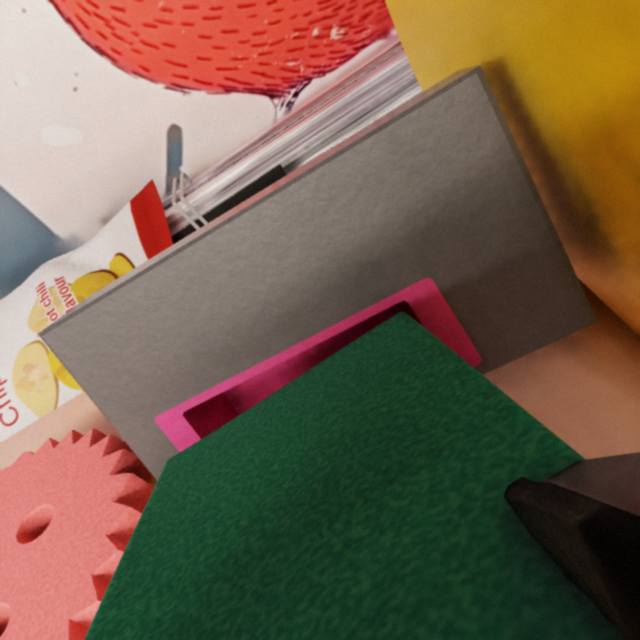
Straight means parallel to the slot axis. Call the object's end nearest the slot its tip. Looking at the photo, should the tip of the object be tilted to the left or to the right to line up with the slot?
To the right.
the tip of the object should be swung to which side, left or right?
right
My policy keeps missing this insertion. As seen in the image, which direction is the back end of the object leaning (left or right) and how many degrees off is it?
Right, 6 degrees
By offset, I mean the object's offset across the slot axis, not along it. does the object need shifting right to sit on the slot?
no
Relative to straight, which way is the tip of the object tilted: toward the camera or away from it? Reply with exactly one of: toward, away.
away
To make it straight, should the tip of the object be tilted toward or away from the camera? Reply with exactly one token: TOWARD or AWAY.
TOWARD
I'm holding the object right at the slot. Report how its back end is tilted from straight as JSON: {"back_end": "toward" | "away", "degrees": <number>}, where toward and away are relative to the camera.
{"back_end": "toward", "degrees": 12}
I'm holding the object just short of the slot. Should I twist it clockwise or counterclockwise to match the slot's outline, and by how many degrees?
Clockwise, 2 degrees.
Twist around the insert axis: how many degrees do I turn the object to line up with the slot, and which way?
2°, clockwise
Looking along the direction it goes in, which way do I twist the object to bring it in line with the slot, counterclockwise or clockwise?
Twist it 2° clockwise.
